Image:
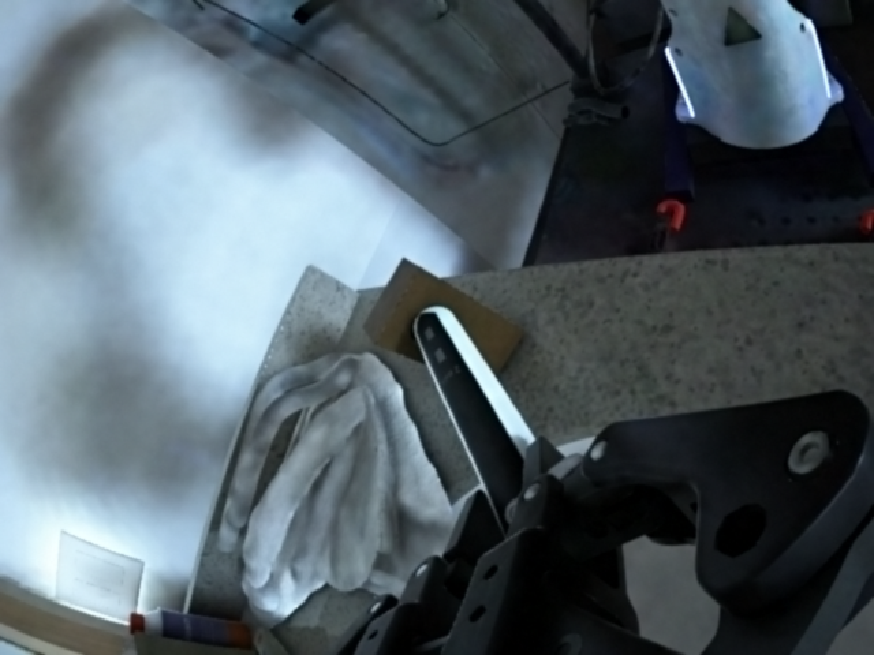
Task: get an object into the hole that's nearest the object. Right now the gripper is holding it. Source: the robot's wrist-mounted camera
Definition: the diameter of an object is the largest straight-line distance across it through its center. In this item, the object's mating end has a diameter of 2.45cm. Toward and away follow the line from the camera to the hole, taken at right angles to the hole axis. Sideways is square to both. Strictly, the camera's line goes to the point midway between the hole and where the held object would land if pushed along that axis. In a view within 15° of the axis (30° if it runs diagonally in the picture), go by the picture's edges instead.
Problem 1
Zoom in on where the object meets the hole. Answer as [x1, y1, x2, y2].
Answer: [370, 250, 540, 420]
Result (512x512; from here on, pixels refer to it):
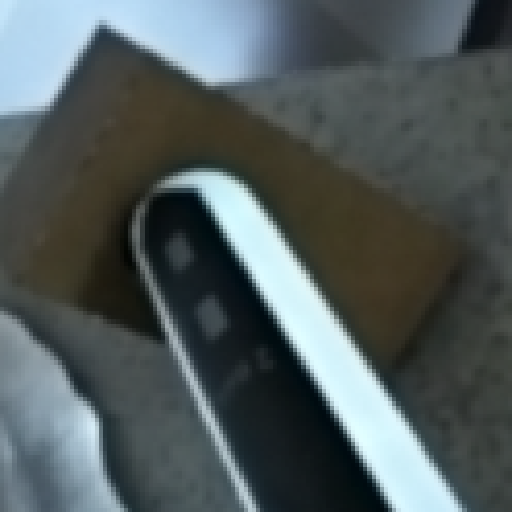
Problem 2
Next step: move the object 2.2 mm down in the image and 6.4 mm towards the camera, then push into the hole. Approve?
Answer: Not yet. That move goes the wrong way. Tilt the object's rear end 12° up in the image, pivoting on its leading end. Move the object 2.2 mm down in the image and 6.4 mm away from the camera. Then push it straight in.
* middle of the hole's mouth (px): (189, 233)
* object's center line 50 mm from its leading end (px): (282, 388)
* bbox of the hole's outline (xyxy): [121, 165, 252, 297]
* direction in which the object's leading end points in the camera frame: [-0.28, -0.52, 0.81]
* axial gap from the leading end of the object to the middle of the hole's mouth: 7.2 mm
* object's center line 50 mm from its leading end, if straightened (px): (336, 345)
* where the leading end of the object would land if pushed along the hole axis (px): (175, 206)
